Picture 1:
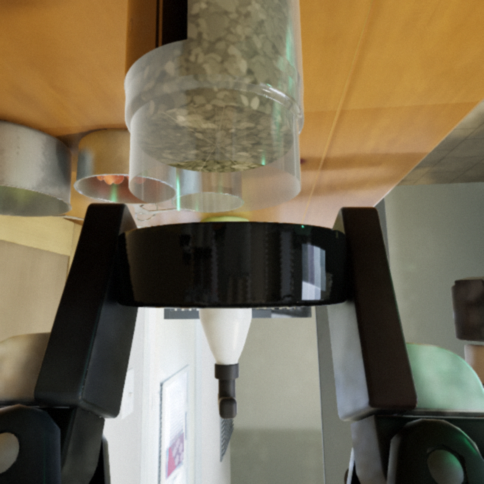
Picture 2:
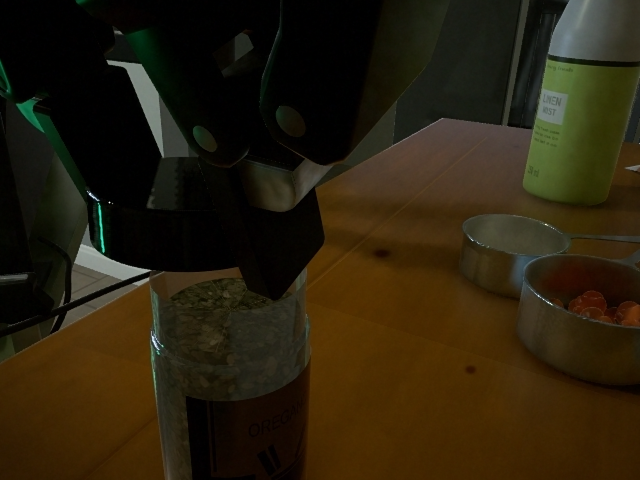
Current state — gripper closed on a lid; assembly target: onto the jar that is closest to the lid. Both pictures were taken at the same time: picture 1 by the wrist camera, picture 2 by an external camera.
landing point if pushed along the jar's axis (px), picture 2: (198, 319)
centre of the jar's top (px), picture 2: (231, 310)
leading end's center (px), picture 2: (192, 231)
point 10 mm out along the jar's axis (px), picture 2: (229, 277)
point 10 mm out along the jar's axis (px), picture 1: (216, 185)
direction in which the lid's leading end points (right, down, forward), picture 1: [-0.01, -0.99, 0.12]
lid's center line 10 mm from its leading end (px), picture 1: (233, 288)
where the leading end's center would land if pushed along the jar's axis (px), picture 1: (231, 129)
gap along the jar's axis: 24 mm
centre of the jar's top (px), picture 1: (216, 145)
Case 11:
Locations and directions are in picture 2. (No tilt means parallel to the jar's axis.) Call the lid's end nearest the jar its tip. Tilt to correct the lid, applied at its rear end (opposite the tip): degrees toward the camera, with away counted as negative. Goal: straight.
2°
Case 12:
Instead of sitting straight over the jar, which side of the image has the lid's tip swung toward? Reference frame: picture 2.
Left
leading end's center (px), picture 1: (232, 239)
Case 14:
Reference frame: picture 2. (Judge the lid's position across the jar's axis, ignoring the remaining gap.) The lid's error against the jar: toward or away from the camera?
Toward
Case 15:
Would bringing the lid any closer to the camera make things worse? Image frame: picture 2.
Yes
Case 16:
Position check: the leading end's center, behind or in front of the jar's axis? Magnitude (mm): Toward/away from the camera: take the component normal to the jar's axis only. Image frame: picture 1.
in front, 8 mm
